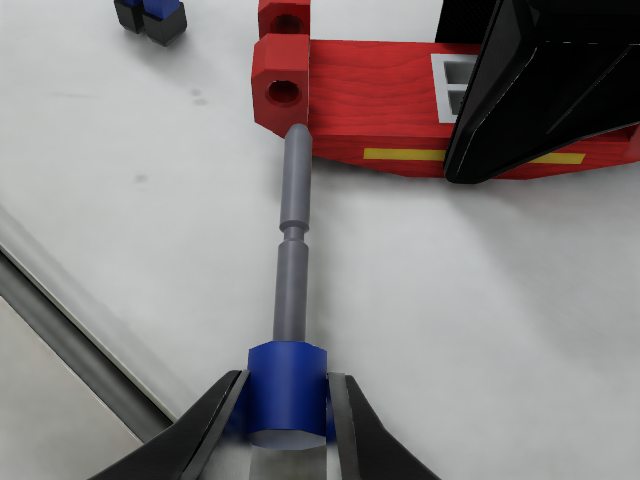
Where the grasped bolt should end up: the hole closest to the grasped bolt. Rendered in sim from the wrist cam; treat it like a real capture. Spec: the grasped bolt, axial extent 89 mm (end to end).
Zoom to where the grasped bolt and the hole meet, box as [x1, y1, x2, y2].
[150, 0, 450, 300]
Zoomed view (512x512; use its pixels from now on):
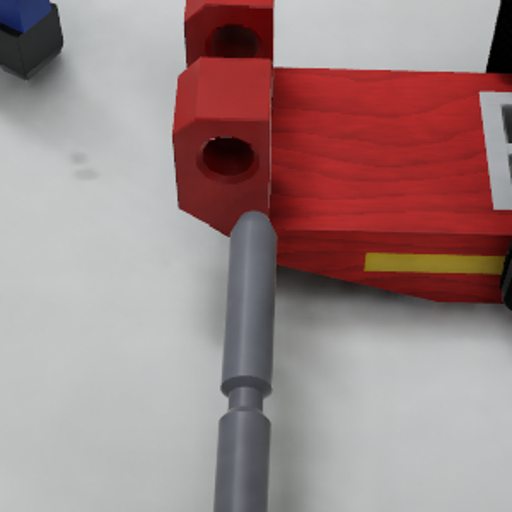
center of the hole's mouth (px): [234, 47]
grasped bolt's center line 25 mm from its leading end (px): [248, 340]
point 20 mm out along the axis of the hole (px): [230, 124]
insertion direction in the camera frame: [0.01, -0.84, 0.54]
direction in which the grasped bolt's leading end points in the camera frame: [0.02, -0.86, 0.51]
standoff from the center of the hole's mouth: 34.7 mm
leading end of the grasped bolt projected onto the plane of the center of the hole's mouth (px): [259, 81]

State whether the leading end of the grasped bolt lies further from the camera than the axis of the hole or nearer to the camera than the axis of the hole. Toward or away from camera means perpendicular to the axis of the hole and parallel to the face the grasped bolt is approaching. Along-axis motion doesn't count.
further

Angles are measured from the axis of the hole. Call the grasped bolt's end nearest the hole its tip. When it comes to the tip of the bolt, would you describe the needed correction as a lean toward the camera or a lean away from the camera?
Away

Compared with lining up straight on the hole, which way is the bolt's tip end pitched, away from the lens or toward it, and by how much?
Toward the lens, 2°

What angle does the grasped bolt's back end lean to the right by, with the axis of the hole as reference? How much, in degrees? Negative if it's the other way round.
0
